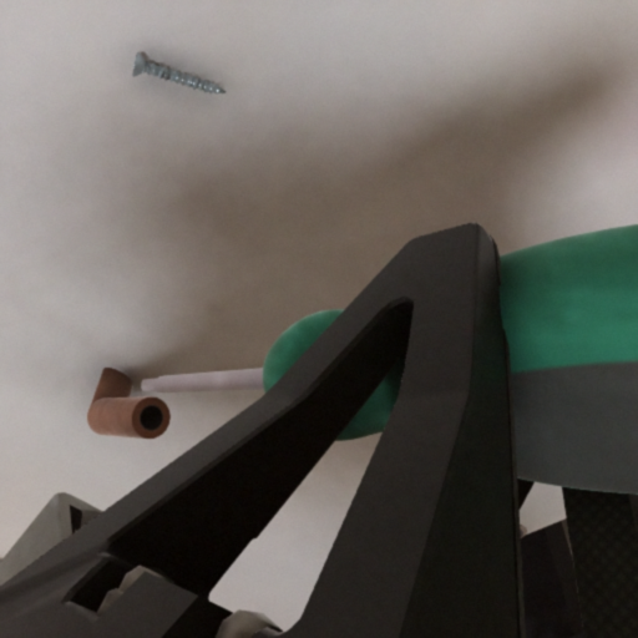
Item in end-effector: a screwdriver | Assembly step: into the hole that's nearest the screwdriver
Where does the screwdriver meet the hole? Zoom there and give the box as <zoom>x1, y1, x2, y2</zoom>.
<zoom>30, 300, 200, 470</zoom>
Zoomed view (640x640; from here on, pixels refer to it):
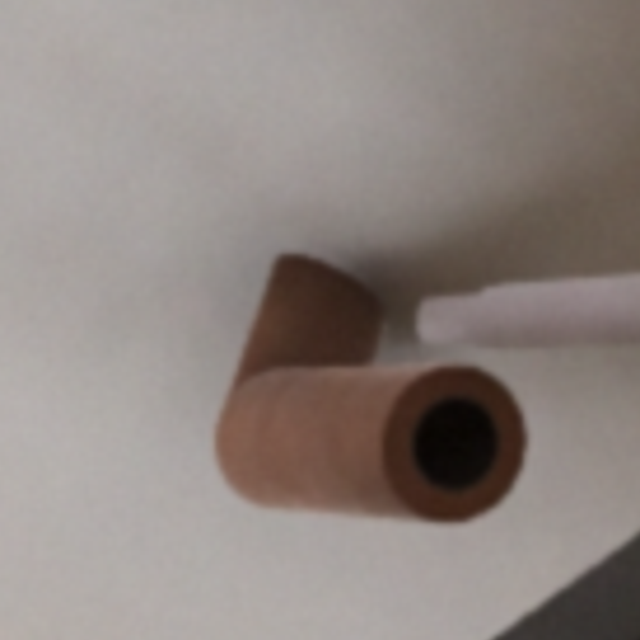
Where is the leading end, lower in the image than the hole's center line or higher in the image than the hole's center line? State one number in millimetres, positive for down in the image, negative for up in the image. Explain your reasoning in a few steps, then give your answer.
Leading end at (421, 322), hole at (456, 443)
Gap along the axis ≈ 18.5 mm
Pushed straight in, it lands at (329, 327)
Its miss has a component of 117.6 px up in the image
Scale that way ≈ 11.38 px/mm
Offset = 117.6 / 11.38 = 10.3 mm
So: -10.3
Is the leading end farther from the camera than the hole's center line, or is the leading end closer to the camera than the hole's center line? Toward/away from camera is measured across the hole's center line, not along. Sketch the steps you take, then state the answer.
Leading end at (421, 322), hole at (456, 443)
Gap along the axis ≈ 18.5 mm
Pushed straight in, it lands at (329, 327)
Its miss has a component of 129.2 px closer to the camera
Scale that way ≈ 10.62 px/mm
Offset = 129.2 / 10.62 = 12.2 mm
So: closer
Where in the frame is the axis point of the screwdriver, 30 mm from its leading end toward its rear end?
(599, 310)
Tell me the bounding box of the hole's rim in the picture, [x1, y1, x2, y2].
[414, 399, 496, 488]
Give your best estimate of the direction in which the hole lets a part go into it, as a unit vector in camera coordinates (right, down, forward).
[-0.64, 0.10, 0.76]
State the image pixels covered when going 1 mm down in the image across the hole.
11.2
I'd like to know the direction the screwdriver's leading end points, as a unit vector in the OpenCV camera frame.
[-0.64, 0.11, 0.76]
